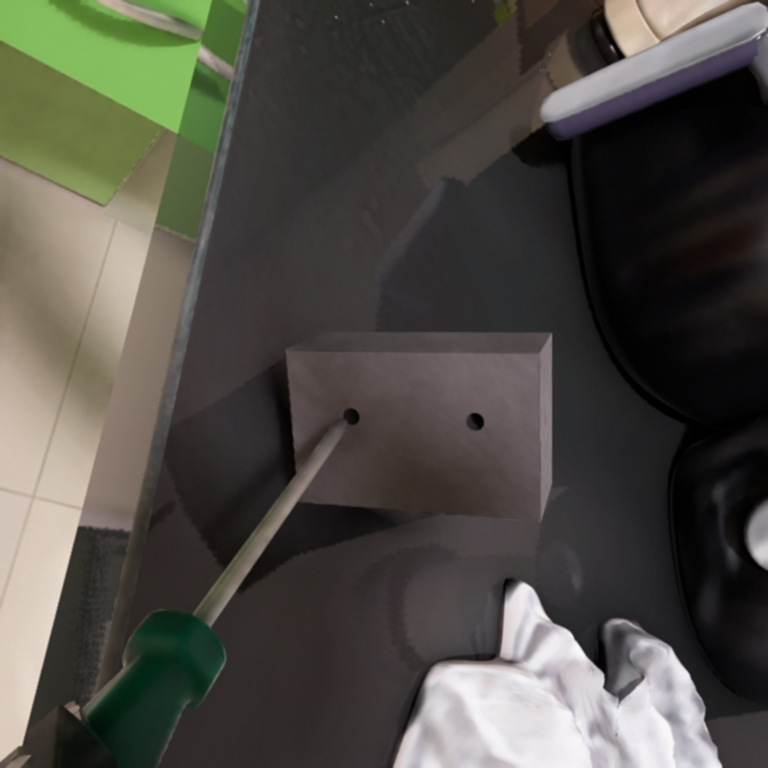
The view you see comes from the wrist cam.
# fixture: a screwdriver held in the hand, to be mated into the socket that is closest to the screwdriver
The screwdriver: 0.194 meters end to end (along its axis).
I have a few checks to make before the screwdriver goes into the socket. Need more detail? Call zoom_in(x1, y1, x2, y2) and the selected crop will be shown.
zoom_in(290, 390, 390, 490)
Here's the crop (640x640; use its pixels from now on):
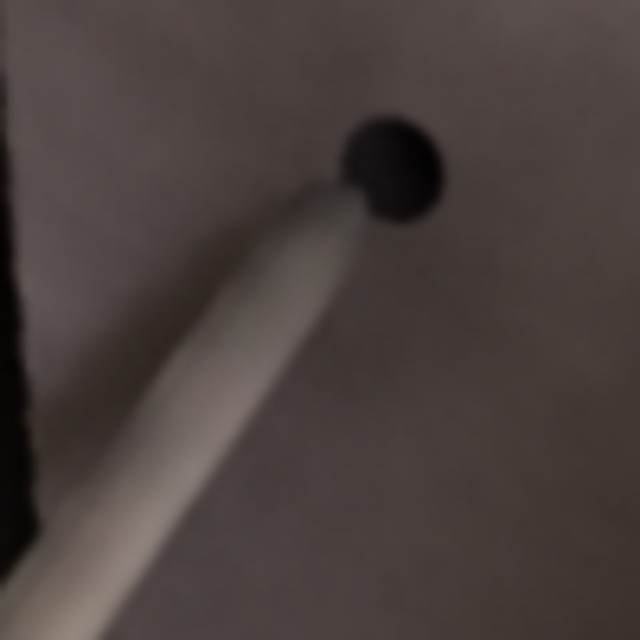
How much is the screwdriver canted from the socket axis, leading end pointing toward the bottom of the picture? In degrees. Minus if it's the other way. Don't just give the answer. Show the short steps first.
Leading end at (341, 206)
30 mm back along its center line: (125, 513)
If it were straight, that would be at (89, 403)
The difference has a component of 109.6 px toward the bottom of the picture
At about 21.54 px/mm, that's 109.6 / 21.54 = 5.1 mm
Its back end leans asin(5.1 / 30) = 10° that way, so its leading end points toward the top of the picture
Answer: -10
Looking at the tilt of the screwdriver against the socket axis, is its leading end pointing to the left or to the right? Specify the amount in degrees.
3° left
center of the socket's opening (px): (393, 170)
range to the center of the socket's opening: 23.9 cm
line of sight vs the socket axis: 27°
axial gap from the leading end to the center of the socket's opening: 6.8 mm
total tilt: 10°
